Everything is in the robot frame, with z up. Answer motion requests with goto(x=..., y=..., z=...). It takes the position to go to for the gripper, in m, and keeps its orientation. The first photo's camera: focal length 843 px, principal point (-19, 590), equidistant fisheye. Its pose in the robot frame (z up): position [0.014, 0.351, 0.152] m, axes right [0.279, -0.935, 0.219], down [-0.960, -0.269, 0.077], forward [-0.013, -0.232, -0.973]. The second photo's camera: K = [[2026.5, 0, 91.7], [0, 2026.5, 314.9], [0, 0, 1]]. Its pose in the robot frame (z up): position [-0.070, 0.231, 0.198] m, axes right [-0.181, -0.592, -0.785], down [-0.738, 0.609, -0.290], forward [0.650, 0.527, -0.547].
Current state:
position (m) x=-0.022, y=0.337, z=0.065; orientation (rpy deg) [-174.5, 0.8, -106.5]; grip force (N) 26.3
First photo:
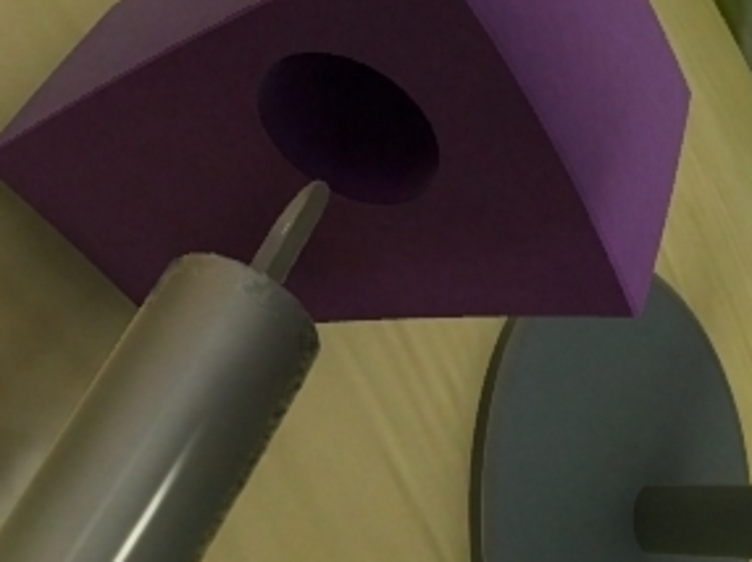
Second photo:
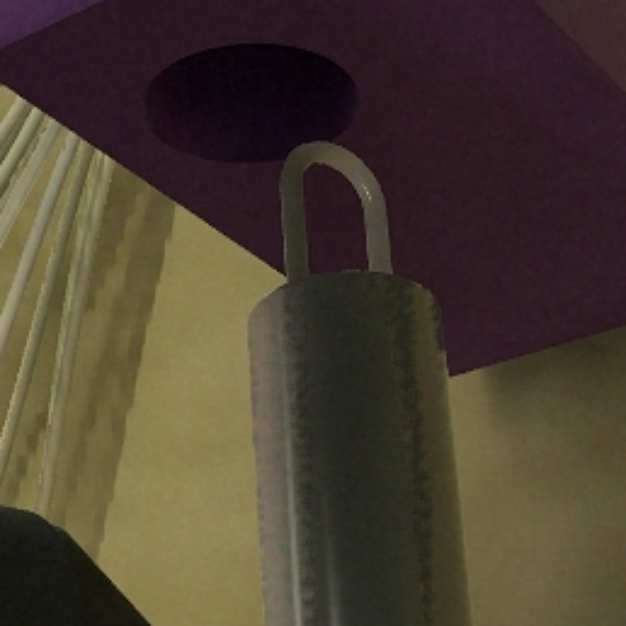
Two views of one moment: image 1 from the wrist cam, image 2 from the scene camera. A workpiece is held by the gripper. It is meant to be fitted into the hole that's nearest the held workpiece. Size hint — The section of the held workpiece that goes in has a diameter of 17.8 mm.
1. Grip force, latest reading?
26.3 N
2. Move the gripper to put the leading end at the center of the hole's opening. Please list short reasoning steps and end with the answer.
Now at x=-0.022, y=0.337, z=0.065
Move by x=0.003, y=0.002, z=0.008
x: -0.022 + 0.003 = -0.019
y: 0.337 + 0.002 = 0.339
z: 0.065 + 0.008 = 0.073
Final answer: goto(x=-0.019, y=0.339, z=0.073)
